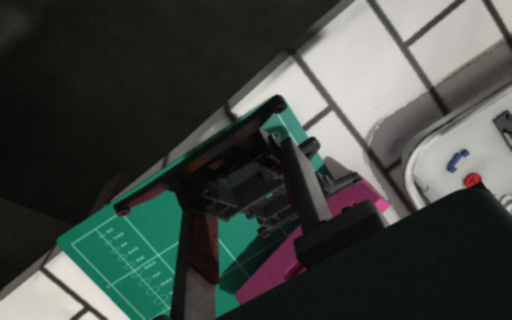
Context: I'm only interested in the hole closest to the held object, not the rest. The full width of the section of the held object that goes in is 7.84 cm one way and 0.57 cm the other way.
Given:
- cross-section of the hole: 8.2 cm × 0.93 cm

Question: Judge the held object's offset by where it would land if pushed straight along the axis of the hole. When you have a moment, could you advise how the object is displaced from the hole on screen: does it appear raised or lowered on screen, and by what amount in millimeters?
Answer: Raised, 21.2 mm

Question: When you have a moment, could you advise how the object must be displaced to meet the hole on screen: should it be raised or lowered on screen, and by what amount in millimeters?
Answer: Lowered, 21.2 mm

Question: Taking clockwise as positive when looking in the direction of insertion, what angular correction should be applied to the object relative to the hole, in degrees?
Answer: -15°

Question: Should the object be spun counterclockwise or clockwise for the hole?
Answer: Counterclockwise

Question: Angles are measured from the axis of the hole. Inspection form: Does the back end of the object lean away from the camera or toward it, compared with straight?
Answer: The back end leans 11° toward the camera.

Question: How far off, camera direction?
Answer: 7.6 mm too close to the camera.
